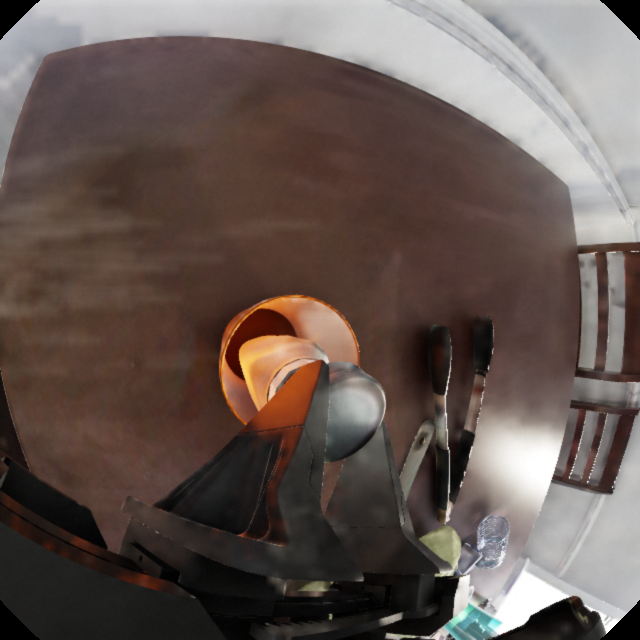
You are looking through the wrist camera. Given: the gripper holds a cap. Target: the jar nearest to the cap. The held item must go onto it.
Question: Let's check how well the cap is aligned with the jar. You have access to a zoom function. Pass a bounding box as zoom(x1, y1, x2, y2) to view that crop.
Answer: zoom(230, 330, 380, 480)
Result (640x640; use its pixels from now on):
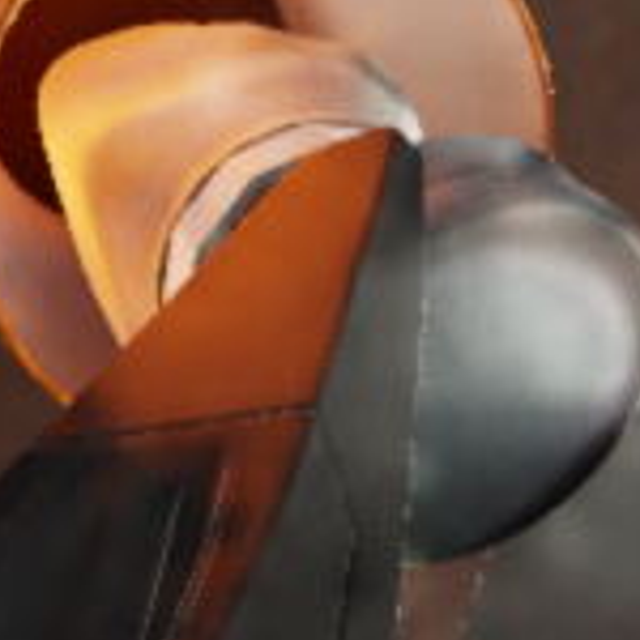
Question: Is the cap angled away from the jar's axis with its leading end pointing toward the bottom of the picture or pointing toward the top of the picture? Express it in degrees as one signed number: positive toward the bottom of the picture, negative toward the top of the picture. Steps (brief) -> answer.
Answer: Leading end at [421, 327]
10 mm back along its center line: [472, 380]
If it were straight, that would be at [468, 362]
The difference has a component of 19.8 px toward the bottom of the picture
At about 9.82 px/mm, that's 19.8 / 9.82 = 2.0 mm
Its tail end leans asin(2.0 / 10) = 12° that way, so its leading end points toward the top of the picture
=> -12
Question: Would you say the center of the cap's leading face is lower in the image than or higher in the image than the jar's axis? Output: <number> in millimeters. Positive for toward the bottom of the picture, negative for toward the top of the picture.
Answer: -0.6
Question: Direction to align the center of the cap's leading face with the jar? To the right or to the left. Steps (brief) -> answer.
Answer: Leading end at [421, 327], jar at [348, 305]
Gap along the axis ≈ 10.4 mm
Pushed straight on, it lands at [379, 296]
Its miss has a component of 32.0 px to the right
Scale that way ≈ 8.84 px/mm
Offset = 32.0 / 8.84 = 3.6 mm
=> left
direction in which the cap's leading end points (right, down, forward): [-0.45, -0.26, 0.85]
